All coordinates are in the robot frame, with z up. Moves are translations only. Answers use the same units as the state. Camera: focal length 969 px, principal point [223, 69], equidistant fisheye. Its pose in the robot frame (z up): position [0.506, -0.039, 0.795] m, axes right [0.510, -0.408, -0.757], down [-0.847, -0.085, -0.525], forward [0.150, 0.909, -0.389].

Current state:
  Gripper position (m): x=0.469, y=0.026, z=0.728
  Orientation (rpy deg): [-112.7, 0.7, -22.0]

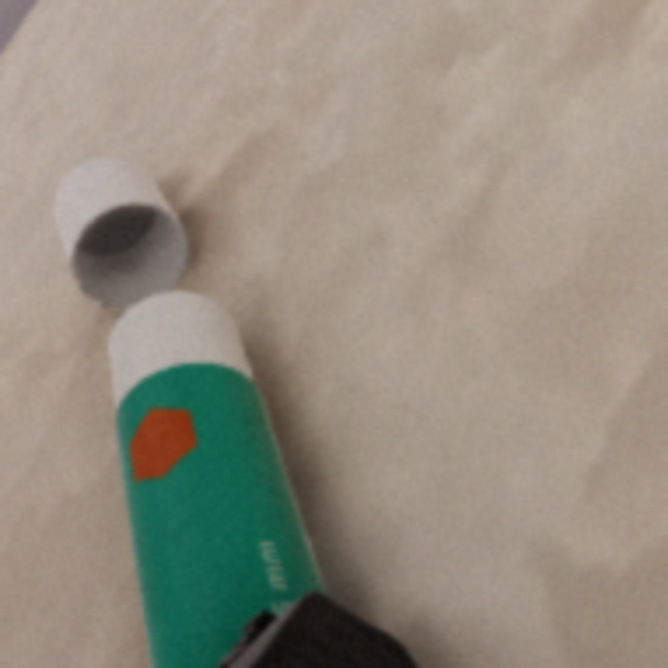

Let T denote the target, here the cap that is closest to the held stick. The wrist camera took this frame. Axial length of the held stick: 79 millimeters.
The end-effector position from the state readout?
x=0.469, y=0.026, z=0.728

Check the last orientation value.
[-112.7, 0.7, -22.0]

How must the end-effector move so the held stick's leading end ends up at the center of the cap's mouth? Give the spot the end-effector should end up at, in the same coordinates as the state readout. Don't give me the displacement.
x=0.475, y=0.049, z=0.730
